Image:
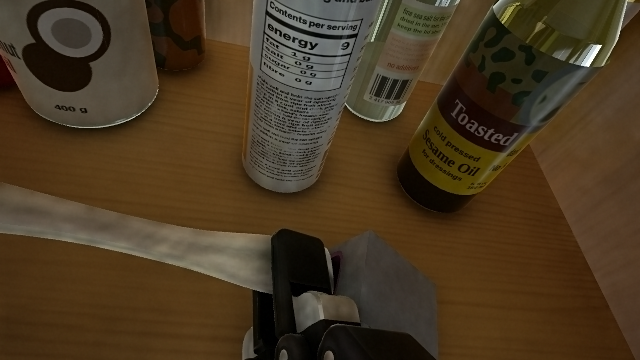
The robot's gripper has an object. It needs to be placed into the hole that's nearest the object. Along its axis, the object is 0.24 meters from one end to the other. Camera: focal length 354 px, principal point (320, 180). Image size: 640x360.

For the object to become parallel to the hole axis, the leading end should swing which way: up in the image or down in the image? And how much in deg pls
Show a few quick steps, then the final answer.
Leading end at (327, 273)
50 mm back along its center line: (209, 255)
If it were straight, that would be at (229, 201)
The difference has a component of 53.8 px down in the image
At about 3.04 px/mm, that's 53.8 / 3.04 = 17.7 mm
Its back end leans asin(17.7 / 50) = 21° that way, so its leading end points up in the image
=> Down, 21°
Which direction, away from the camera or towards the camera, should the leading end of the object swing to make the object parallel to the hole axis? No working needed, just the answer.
Towards
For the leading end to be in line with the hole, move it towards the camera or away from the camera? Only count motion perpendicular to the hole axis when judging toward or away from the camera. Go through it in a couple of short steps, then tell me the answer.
Leading end at (327, 273), hole at (330, 278)
Gap along the axis ≈ 5.6 mm
Pushed straight in, it lands at (337, 280)
Its miss has a component of 6.9 px towards the camera
Scale that way ≈ 1.31 px/mm
Offset = 6.9 / 1.31 = 5.3 mm
=> Away
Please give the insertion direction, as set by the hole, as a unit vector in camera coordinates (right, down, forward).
[0.71, 0.61, 0.36]
